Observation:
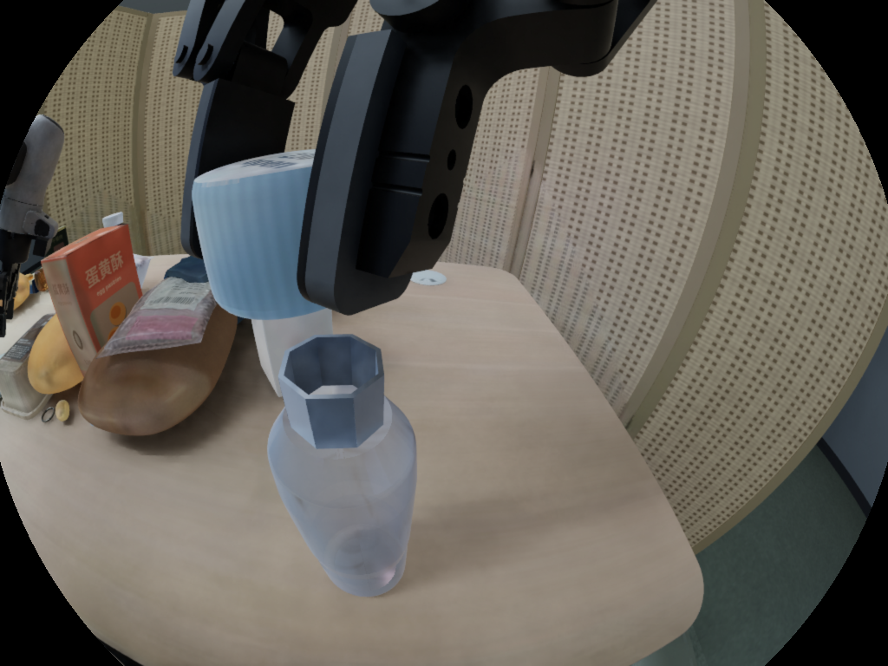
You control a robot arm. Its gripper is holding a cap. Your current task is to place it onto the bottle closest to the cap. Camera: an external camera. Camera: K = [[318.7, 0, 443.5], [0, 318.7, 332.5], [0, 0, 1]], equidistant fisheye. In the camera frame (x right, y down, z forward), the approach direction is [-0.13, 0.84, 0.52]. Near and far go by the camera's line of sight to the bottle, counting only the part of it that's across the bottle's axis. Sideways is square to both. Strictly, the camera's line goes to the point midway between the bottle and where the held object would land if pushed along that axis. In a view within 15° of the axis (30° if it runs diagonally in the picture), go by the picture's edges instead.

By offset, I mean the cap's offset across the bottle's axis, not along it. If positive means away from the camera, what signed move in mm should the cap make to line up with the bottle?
+4.3 mm
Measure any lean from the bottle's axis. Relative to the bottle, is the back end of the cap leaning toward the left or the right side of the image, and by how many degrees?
Toward the left side, 5 degrees
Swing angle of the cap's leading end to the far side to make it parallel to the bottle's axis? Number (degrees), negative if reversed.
-5
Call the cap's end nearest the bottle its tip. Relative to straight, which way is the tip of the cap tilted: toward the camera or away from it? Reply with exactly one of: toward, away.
away
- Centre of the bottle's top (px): (331, 362)
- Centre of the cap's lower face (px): (294, 271)
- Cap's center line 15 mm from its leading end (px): (284, 198)
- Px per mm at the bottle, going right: 3.8
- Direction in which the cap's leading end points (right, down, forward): [-0.08, 0.78, 0.61]
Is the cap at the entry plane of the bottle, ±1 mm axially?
No
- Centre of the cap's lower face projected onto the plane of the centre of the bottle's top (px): (306, 376)
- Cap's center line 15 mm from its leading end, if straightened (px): (291, 196)
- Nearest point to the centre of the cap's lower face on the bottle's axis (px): (326, 262)
